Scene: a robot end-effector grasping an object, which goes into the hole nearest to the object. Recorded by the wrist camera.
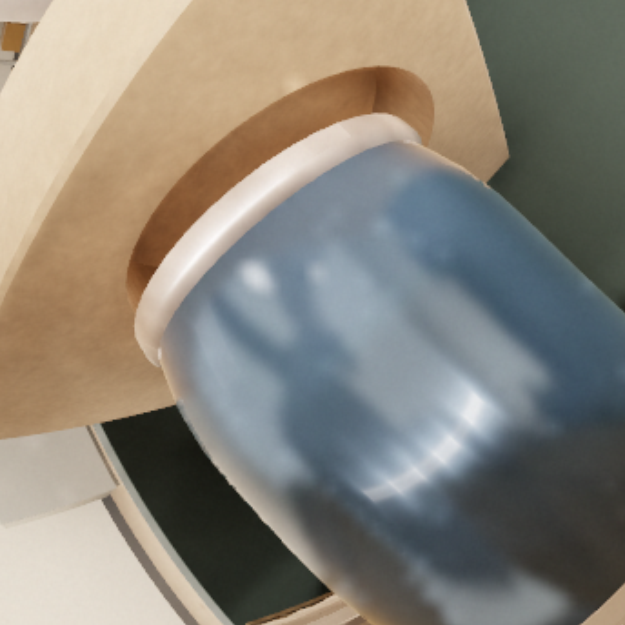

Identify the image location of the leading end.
(287, 251)

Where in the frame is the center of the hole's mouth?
(301, 224)

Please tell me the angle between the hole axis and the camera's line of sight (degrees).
66°

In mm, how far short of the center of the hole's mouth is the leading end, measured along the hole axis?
2.1 mm

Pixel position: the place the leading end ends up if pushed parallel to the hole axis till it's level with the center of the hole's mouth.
(279, 241)

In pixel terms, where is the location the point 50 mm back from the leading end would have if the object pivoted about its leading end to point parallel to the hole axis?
(507, 510)

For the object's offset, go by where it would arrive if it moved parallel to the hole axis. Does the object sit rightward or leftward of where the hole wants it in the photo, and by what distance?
Leftward, 4.2 mm

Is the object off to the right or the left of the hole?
It's off to the left.

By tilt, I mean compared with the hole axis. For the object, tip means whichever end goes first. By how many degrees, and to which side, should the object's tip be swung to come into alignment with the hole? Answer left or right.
4 degrees, right

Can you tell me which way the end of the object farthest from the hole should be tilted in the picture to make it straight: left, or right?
Left
